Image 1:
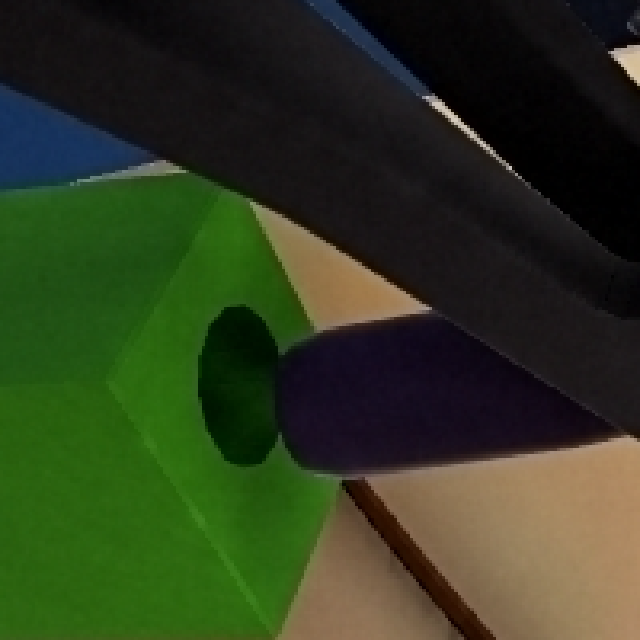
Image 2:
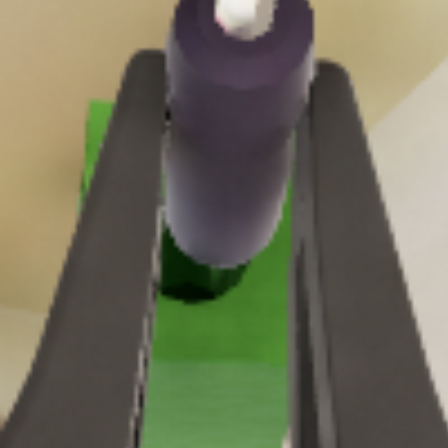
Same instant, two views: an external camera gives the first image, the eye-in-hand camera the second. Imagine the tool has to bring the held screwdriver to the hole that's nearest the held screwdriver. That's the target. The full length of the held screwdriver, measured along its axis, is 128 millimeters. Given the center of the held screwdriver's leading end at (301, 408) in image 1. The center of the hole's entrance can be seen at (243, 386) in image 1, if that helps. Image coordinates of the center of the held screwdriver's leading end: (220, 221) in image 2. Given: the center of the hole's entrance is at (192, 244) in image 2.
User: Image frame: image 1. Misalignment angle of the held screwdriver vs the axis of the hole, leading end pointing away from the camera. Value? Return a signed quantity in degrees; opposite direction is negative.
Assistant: 3.3
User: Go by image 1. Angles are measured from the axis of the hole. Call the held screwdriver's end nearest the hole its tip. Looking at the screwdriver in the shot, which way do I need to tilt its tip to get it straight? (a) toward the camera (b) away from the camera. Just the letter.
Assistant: a
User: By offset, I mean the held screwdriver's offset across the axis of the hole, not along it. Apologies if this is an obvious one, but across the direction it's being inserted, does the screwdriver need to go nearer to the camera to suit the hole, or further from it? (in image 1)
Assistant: further
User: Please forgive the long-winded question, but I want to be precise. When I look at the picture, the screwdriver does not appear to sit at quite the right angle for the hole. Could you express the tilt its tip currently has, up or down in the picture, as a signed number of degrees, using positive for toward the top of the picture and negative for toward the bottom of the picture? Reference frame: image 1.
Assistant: -4.0°
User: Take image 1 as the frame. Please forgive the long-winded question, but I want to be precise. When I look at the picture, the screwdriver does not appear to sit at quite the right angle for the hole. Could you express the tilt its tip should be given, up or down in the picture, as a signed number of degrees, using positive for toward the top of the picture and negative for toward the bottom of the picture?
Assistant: +4.0°
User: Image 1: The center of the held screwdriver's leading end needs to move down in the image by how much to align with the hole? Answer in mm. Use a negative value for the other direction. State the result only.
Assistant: -2.2
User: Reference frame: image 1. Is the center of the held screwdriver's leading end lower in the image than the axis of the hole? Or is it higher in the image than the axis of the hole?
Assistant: lower
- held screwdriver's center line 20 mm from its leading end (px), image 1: (512, 379)
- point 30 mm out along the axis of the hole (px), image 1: (564, 366)
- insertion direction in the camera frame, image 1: [-0.96, 0.07, 0.27]
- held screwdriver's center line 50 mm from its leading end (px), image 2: (241, 33)
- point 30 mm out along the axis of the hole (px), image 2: (200, 128)
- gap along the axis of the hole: 6.7 mm
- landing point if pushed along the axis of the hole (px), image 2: (218, 244)
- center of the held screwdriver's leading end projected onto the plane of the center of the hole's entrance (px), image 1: (232, 412)
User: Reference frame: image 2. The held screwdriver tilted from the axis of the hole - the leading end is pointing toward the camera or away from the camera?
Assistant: away
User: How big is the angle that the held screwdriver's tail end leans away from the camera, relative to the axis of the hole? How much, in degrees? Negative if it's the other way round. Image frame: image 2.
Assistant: -5.2
